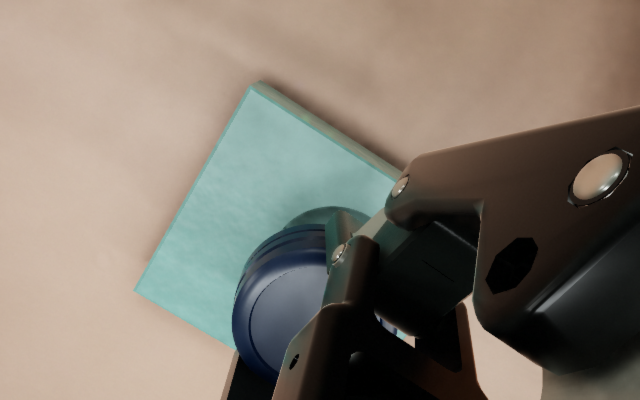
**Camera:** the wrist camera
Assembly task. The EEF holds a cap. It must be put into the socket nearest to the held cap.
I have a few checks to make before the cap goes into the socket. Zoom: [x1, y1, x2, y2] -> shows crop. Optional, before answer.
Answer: [180, 110, 470, 400]
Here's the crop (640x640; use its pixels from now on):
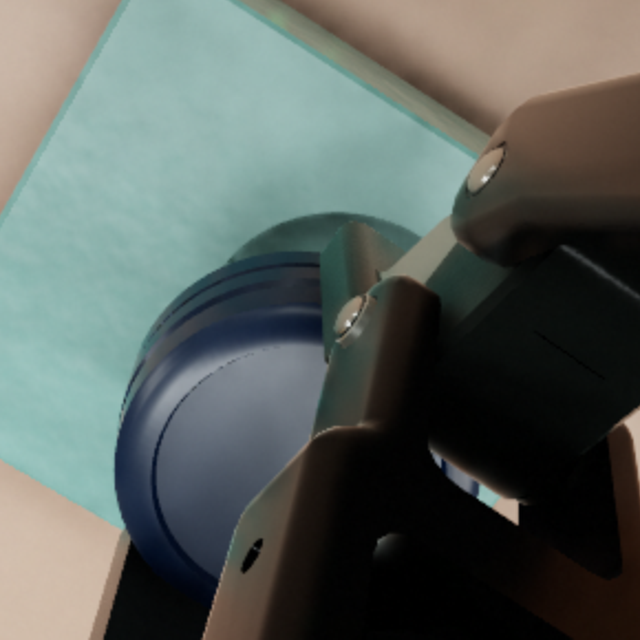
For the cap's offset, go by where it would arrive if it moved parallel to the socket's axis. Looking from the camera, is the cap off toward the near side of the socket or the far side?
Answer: Near side
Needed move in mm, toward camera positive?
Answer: -5.1 mm
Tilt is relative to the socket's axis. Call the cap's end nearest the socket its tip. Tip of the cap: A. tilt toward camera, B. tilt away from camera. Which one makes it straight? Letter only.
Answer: A
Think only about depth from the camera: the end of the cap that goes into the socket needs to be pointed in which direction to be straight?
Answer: Toward the camera
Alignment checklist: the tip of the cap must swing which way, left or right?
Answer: right
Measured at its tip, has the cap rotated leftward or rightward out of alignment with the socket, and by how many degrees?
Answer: Leftward, 7°
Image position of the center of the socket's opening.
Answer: [340, 346]
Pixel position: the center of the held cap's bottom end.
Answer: [294, 404]
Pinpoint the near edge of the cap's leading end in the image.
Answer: [318, 250]
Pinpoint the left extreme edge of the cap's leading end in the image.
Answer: [129, 384]
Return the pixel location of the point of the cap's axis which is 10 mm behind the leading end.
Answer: [296, 440]
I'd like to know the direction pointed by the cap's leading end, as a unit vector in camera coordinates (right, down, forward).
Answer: [-0.05, -0.29, 0.96]
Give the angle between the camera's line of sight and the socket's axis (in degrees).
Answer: 27
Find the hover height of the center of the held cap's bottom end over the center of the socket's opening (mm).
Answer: 30.1
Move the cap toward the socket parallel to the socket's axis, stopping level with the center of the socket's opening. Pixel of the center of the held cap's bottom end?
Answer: [313, 312]
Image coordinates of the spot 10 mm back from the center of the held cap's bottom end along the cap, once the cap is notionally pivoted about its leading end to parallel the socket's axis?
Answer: [286, 442]
